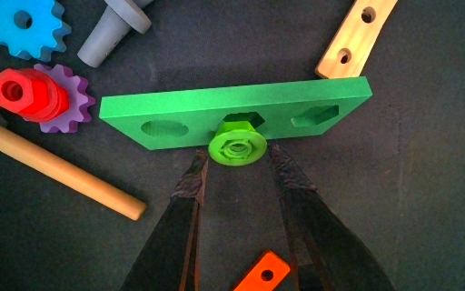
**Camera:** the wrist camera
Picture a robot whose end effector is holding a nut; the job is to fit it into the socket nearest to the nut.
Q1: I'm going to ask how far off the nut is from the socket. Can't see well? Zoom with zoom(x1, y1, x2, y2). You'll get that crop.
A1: zoom(190, 80, 290, 180)
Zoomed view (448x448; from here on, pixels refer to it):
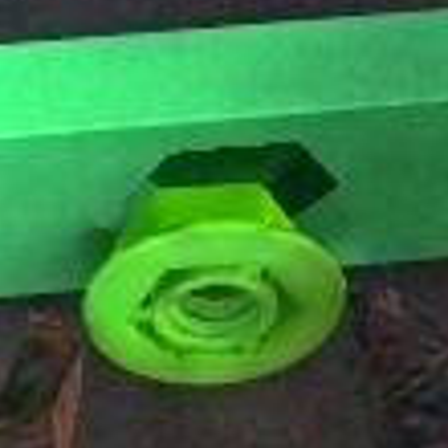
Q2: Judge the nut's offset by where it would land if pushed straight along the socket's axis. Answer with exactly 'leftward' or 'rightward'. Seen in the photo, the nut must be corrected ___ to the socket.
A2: rightward
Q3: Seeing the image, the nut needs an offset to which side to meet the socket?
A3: The right
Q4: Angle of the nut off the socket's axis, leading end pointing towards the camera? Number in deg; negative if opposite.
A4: -20
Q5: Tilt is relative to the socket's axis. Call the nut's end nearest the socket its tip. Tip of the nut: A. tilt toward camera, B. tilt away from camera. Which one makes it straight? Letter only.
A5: A
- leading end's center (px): [207, 246]
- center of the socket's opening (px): [230, 194]
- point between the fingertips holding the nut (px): [211, 295]
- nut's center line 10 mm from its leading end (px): [213, 302]
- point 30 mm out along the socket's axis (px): [254, 400]
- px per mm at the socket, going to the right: 6.9
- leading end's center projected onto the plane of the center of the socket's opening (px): [202, 197]
